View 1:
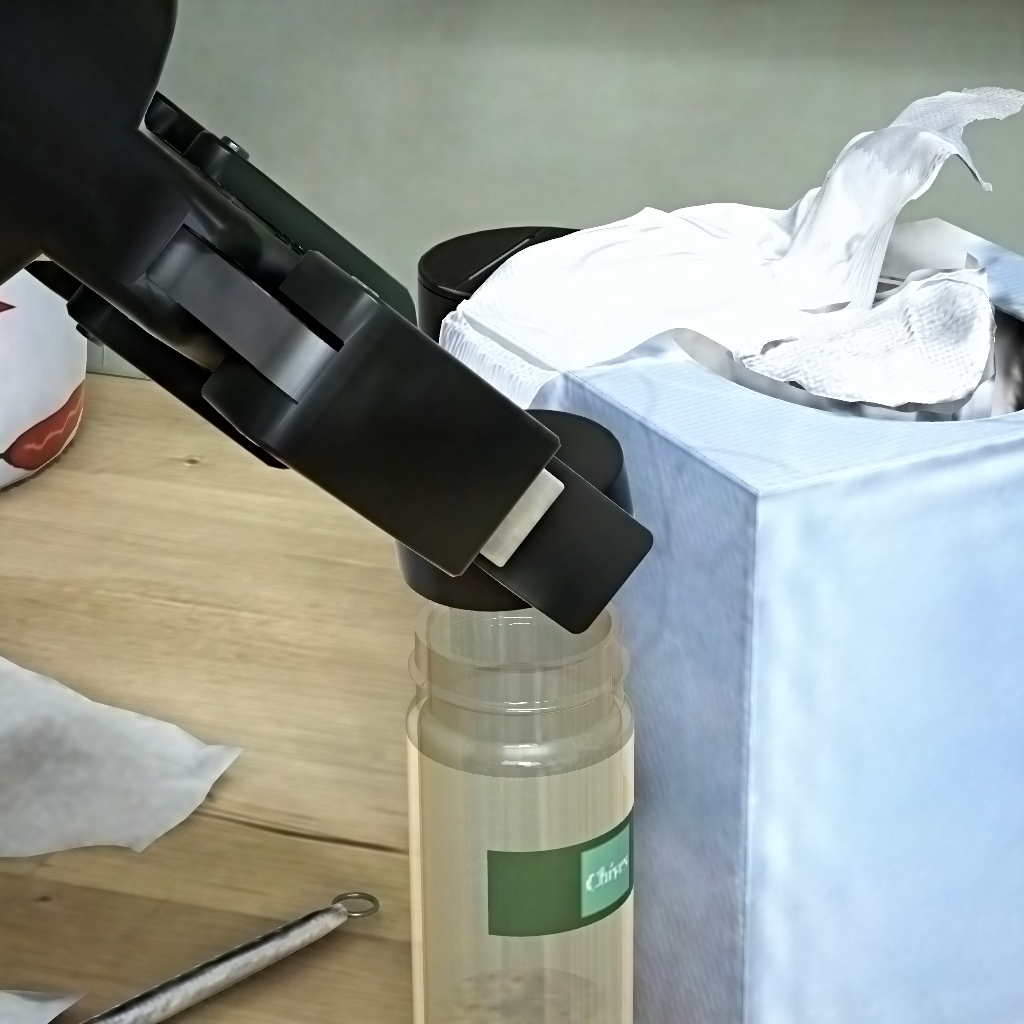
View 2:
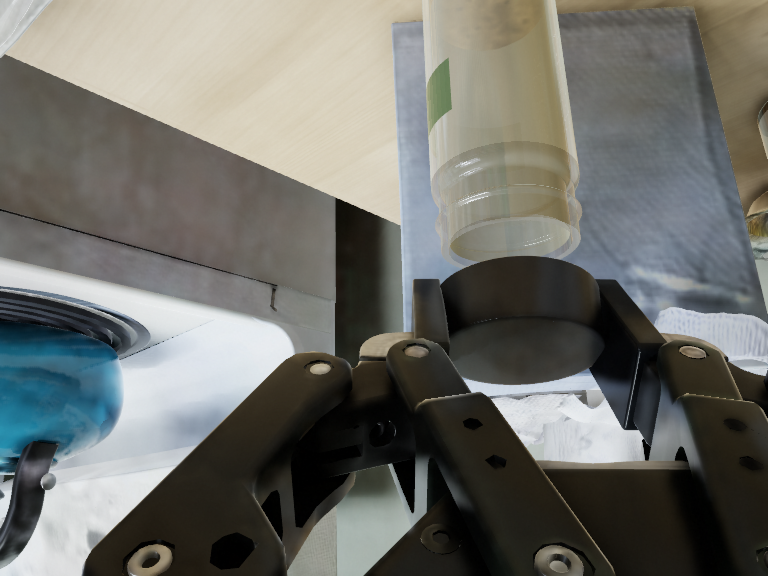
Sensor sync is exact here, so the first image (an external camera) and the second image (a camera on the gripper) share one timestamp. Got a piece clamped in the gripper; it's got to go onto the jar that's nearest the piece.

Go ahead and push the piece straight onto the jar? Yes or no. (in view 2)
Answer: No. Swing the piece's tail end 10.7° to the far side, pivoting on its leading end. Then push it straight on.
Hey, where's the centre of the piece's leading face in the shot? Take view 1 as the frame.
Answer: (517, 546)
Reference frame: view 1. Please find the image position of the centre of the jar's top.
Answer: (518, 622)
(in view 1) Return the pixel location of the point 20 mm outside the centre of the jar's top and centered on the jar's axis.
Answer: (517, 517)
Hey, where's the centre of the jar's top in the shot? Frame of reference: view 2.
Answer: (509, 247)
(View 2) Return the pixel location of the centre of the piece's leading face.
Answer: (514, 299)
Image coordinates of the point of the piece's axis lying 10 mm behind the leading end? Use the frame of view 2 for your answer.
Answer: (517, 333)
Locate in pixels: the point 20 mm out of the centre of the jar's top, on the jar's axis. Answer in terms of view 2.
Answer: (516, 319)
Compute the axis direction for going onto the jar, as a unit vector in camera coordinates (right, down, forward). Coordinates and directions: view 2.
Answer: [-0.02, -0.94, 0.34]
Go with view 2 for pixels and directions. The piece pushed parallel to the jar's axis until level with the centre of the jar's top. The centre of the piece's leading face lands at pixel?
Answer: (509, 247)
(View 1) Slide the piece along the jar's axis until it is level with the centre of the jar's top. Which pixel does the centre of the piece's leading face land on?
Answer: (518, 622)
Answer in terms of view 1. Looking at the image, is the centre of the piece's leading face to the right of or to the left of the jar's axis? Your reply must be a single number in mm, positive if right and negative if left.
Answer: -0.1
